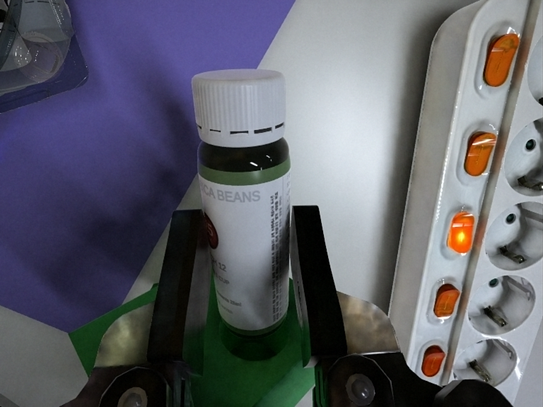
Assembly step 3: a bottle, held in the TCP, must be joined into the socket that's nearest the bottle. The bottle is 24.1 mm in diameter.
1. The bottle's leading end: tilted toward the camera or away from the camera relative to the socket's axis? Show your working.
If it were straight, the bottle would be seen about 38° from end-on
It's seen about 40° from end-on
Its back end leans 40 - 38 = 2° away from the camera, so its leading end points toward the camera
Final answer: toward
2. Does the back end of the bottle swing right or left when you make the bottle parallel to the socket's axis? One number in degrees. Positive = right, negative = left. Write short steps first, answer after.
Leading end at [254, 313]
50 mm back along its center line: [246, 188]
If it were straight, that would be at [261, 192]
The difference has a component of 16.0 px left
At about 3.71 px/mm, that's 16.0 / 3.71 = 4.3 mm
Its back end leans asin(4.3 / 50) = 5° that way, so its leading end points right
Final answer: +5
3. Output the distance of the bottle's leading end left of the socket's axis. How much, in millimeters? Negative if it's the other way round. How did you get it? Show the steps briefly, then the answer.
Leading end at [254, 313], socket at [255, 326]
Gap along the axis ≈ 4.7 mm
Pushed straight in, it lands at [253, 322]
Its miss has a component of 1.4 px left
Scale that way ≈ 2.77 px/mm
Offset = 1.4 / 2.77 = 0.5 mm
Final answer: +0.5
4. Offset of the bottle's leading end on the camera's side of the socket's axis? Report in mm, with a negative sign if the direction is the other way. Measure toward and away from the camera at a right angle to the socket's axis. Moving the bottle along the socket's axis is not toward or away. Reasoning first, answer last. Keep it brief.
Leading end at [254, 313], socket at [255, 326]
Gap along the axis ≈ 4.7 mm
Pushed straight in, it lands at [253, 322]
Its miss has a component of 4.1 px away from the camera
Scale that way ≈ 2.41 px/mm
Offset = 4.1 / 2.41 = 1.7 mm
Final answer: -1.7
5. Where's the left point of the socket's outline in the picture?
[219, 324]
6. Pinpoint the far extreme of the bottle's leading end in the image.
[256, 290]
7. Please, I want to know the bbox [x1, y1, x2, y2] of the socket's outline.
[219, 298, 290, 360]
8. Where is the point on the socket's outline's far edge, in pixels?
[256, 298]
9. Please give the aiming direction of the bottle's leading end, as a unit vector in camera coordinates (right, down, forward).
[0.02, 0.87, 0.50]
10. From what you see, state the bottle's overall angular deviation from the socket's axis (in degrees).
5°
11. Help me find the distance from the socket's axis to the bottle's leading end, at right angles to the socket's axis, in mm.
1.8 mm
